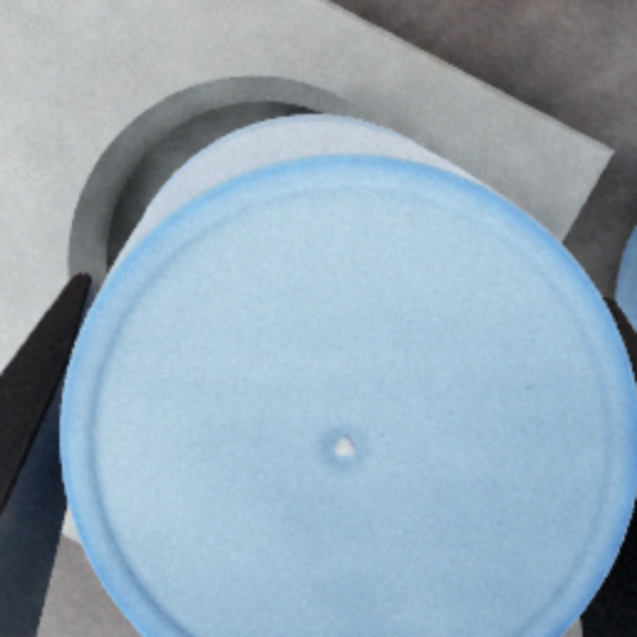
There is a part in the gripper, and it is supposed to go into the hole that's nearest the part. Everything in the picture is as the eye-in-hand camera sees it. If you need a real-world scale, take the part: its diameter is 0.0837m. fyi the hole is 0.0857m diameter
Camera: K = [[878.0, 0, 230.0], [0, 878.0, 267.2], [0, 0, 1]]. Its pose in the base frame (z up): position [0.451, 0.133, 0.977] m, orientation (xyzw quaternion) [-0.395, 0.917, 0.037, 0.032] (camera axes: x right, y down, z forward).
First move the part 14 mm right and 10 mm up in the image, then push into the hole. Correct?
No. That move goes the wrong way. Move the part 14 mm left and 10 mm up in the image. Then slide it straight in.

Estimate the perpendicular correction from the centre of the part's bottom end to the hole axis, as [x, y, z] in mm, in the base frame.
[16.5, 3.6, 0.0]

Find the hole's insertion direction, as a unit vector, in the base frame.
[0.00, 0.00, -1.00]

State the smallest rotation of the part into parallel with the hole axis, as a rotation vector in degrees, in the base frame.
[0, 2, 0]

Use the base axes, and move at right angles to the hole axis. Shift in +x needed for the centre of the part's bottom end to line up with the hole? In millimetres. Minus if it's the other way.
+17

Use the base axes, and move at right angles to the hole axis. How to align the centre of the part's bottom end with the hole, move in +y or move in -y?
+y

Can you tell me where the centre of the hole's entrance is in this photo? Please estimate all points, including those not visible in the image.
(250, 264)

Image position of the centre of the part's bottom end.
(311, 309)

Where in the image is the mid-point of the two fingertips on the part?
(335, 295)

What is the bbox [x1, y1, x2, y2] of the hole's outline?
[67, 75, 440, 448]

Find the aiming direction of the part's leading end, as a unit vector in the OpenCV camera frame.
[0.06, -0.08, 1.00]

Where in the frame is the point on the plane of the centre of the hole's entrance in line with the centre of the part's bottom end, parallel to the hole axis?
(311, 305)

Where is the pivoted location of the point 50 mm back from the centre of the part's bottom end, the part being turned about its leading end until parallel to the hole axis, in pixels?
(313, 338)

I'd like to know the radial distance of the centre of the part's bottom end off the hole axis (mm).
17 mm
